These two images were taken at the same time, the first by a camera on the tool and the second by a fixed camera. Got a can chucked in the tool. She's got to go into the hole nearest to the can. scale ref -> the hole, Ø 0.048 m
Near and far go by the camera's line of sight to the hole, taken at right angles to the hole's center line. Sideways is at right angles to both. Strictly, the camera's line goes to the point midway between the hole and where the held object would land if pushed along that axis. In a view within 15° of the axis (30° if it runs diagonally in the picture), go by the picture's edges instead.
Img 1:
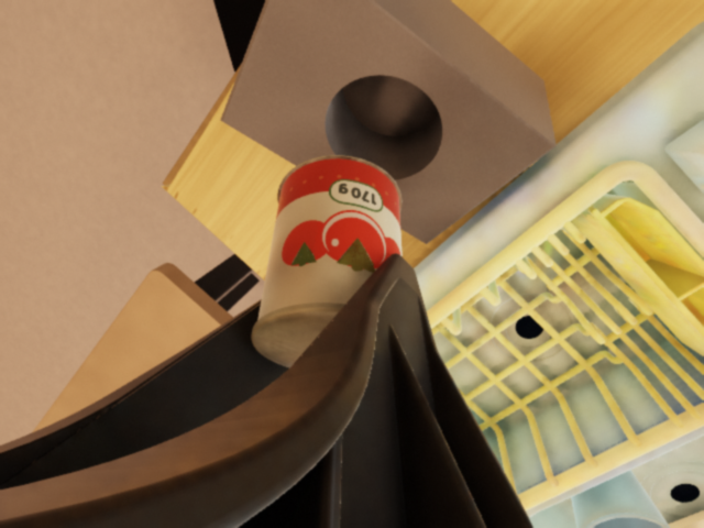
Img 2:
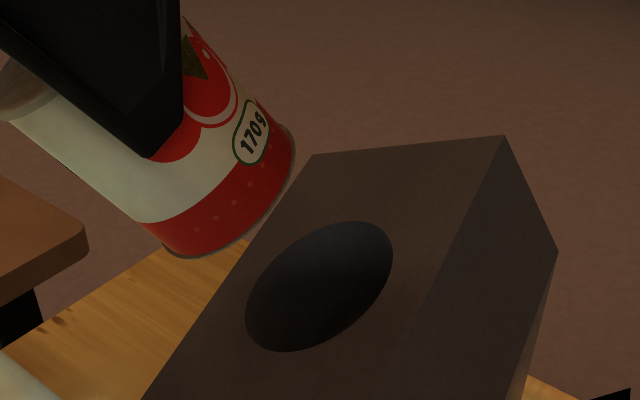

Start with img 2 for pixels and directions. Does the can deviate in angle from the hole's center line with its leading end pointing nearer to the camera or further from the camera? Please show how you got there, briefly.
If it were straight, the can would be seen about 65° from end-on
It's seen about 58° from end-on
Its rear end leans 65 - 58 = 7° nearer to the camera, so its leading end points further from the camera
Final answer: further

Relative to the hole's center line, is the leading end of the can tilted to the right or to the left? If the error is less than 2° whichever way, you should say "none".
right

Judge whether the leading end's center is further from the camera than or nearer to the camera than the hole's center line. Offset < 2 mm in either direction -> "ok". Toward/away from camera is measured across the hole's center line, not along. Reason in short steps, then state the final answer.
Img 2: leading end at x=225, y=186, hole at x=316, y=281
Img 1: leading end at x=339, y=204, hole at x=382, y=133
Let g be the gap along the axis, d the offset away from img 2's camera, and s the offset to the right in img 2
s ≈ -3.9 mm
In img 2 it looks 35.6 mm out along the axis: 0.81 g + 0.58 d + 0.01 s = 35.6
In img 1 it looks -8.6 mm across the axis (right is positive): -0.81 d - 0.58 s = -8.6
Solving: g = 34.4 mm, d = 13.4 mm
Final answer: further
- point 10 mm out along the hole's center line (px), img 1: x=378, y=148
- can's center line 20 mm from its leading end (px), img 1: x=337, y=246
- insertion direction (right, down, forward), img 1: [0.20, -0.77, 0.61]
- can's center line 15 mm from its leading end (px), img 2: x=189, y=153
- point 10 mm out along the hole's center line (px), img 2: x=298, y=258
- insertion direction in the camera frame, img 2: [0.49, 0.71, 0.51]
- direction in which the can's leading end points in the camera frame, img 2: [0.54, 0.57, 0.62]
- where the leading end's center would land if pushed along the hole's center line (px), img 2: x=289, y=269
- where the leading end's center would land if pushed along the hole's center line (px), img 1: x=357, y=150
